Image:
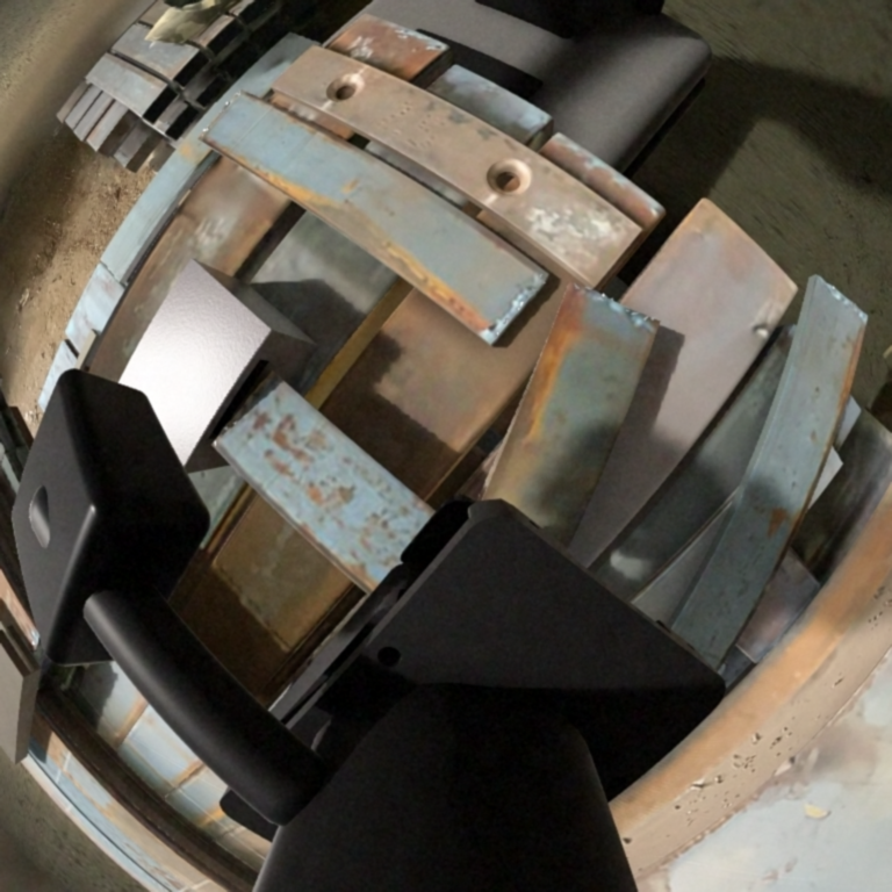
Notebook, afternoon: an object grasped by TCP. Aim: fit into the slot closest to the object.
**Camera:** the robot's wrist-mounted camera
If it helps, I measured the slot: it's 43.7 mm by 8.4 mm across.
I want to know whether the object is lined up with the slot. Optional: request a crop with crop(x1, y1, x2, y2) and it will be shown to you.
crop(180, 290, 440, 550)
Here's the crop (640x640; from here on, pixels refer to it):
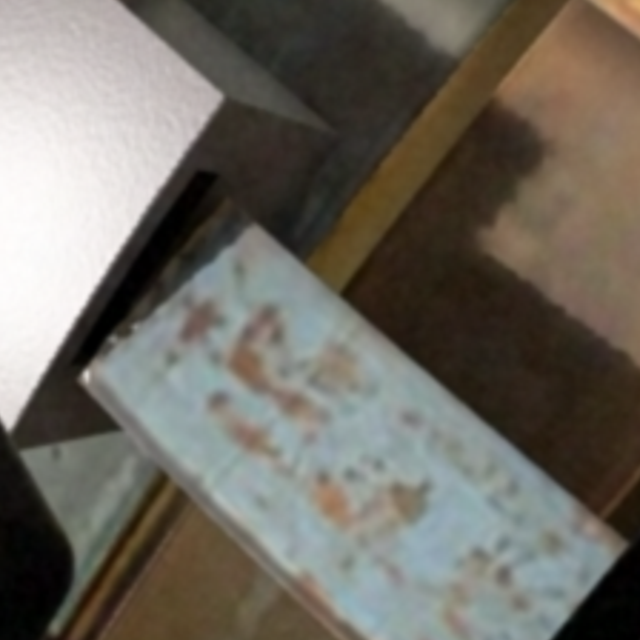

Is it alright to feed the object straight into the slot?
No. Swing the object's rear end 4° to the far side, pivoting on its leading end. Turn it 14° counterclockwise, as seen from its rear end. Move the object 0.7 mm toward the top of the picture and 4.0 mm to the near side. Then guide it straight in.

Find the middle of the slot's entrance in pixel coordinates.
(141, 270)

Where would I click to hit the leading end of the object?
(154, 289)

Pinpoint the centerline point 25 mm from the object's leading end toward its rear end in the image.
(244, 376)

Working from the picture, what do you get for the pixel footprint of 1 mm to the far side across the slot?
2.5

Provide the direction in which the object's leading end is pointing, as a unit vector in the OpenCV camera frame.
[-0.77, -0.63, 0.12]

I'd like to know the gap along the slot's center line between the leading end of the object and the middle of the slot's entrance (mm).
2.7

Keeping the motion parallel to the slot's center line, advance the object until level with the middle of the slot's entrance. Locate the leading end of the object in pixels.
(145, 280)

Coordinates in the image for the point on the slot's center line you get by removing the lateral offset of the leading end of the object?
(150, 280)

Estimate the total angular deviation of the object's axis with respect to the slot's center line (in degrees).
4
